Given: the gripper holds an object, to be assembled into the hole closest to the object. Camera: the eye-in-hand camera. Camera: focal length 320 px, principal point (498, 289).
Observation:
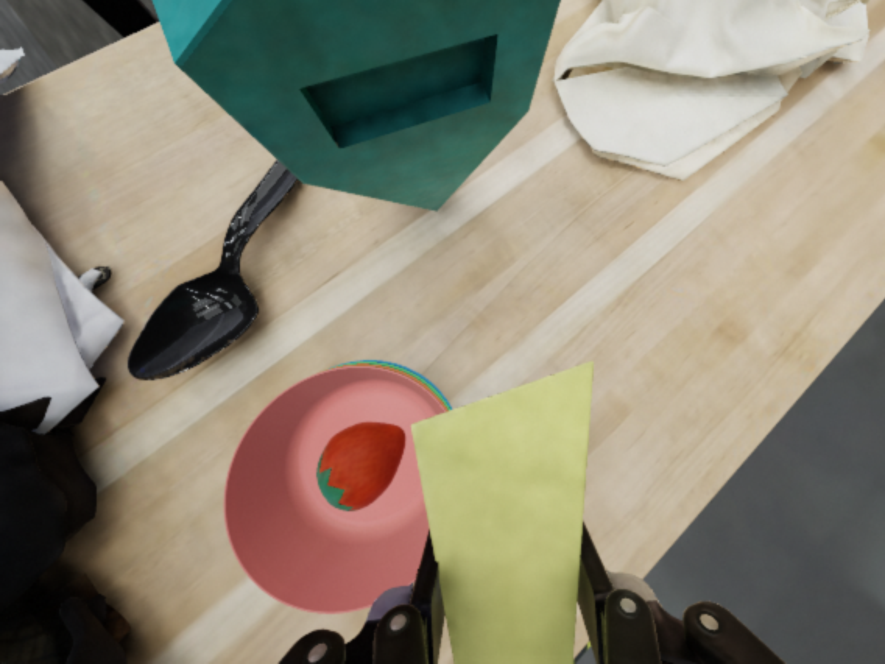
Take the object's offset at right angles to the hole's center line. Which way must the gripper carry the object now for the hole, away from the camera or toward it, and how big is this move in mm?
Toward the camera, 16.2 mm.
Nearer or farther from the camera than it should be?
farther
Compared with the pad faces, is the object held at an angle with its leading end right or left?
Left
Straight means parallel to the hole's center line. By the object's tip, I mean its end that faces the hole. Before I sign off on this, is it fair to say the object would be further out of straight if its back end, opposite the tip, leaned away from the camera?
No
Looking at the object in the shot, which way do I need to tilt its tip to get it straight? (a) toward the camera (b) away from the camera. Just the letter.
a
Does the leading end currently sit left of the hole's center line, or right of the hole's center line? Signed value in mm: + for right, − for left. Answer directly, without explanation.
-12.2
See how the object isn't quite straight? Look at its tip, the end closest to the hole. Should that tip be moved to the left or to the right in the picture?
Left
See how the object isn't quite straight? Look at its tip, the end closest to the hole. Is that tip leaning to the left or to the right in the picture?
Right
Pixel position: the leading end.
(504, 392)
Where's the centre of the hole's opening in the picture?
(411, 96)
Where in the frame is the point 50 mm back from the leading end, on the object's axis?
(544, 519)
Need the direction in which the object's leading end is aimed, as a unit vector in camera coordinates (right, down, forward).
[-0.32, -0.89, 0.32]
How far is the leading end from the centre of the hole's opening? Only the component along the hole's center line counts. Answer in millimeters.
133.8 mm
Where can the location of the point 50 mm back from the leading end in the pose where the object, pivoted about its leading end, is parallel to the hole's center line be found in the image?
(549, 502)
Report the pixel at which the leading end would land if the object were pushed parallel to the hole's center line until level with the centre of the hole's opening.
(395, 129)
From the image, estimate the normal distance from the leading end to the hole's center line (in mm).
20.3 mm
